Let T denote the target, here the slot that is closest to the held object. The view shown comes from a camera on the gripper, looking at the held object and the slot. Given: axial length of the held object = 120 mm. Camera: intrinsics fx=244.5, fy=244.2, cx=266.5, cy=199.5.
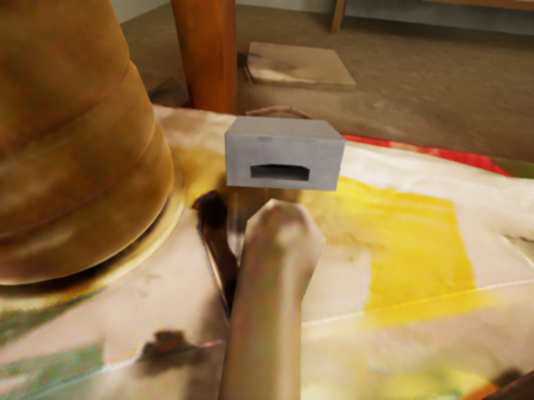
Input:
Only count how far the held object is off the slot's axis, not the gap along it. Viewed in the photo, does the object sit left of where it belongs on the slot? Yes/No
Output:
No
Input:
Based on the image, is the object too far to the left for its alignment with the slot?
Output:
No
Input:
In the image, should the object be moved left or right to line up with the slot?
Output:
Left
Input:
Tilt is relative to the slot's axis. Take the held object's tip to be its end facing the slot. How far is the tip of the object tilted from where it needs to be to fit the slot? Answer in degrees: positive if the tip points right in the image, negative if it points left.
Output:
+4.0°
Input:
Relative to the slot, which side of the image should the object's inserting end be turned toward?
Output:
Left
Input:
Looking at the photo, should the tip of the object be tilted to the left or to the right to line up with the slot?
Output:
To the left.
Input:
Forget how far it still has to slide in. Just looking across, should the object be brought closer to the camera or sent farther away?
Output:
farther away
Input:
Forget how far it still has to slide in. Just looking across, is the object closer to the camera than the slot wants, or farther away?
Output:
closer
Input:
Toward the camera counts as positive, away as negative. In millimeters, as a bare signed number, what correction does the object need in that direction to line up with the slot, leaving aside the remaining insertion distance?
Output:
-0.8
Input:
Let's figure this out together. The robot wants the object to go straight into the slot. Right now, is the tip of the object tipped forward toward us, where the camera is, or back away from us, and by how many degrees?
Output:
Forward toward us, 18.9 degrees.
